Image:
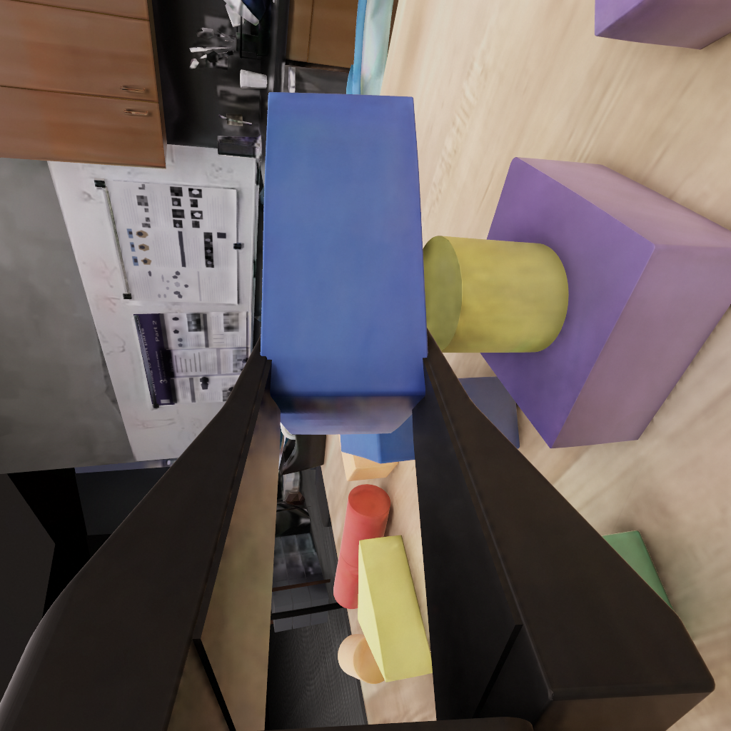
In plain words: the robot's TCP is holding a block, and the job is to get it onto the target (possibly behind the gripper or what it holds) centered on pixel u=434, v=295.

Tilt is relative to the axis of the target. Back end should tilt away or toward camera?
toward
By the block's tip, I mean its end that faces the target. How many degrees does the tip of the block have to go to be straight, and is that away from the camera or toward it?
13°, away from the camera
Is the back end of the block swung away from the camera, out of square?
Yes
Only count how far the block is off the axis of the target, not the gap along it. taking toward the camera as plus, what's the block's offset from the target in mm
+9 mm
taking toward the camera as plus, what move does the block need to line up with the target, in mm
-9 mm
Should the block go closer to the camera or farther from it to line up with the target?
Farther
